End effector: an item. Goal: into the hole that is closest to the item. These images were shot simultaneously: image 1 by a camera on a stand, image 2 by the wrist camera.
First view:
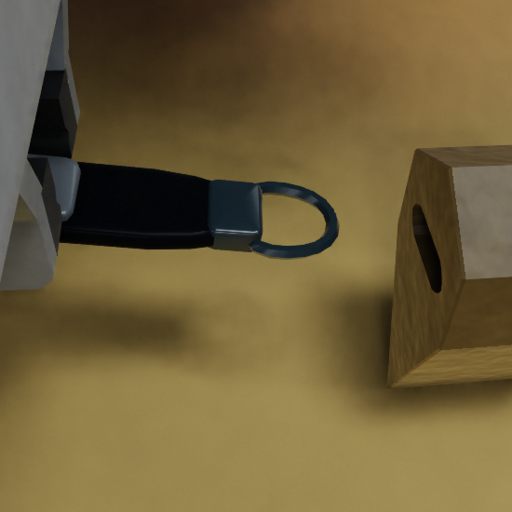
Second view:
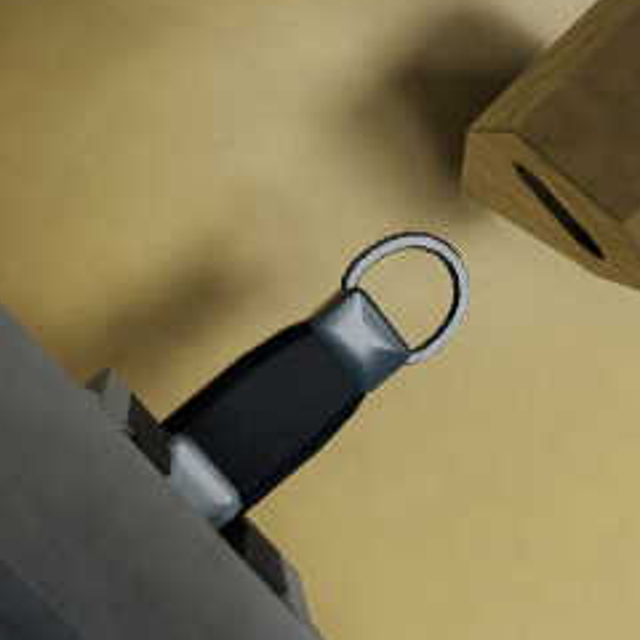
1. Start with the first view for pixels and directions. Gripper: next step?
Tilt the item's rear end 8° toward the bottom of the picture, pivoting on its leading end. Move the item 5 mm toward the bottom of the picture and 4 mm toward the viewer. Then push it straight in.
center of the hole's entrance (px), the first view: [426, 247]
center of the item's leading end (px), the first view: [339, 224]
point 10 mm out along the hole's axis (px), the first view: [377, 250]
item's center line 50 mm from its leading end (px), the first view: [84, 202]
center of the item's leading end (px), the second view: [458, 253]
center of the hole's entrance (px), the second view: [558, 211]
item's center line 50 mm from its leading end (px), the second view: [219, 454]
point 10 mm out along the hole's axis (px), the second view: [513, 255]
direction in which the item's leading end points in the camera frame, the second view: [0.77, -0.64, 0.05]
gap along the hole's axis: 16 mm
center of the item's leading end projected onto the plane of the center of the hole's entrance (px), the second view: [532, 180]
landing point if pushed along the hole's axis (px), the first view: [418, 220]
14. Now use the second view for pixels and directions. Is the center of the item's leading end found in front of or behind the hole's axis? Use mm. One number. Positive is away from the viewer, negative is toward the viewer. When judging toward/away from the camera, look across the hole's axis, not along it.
-3
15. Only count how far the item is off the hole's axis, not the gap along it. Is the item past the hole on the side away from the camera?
No
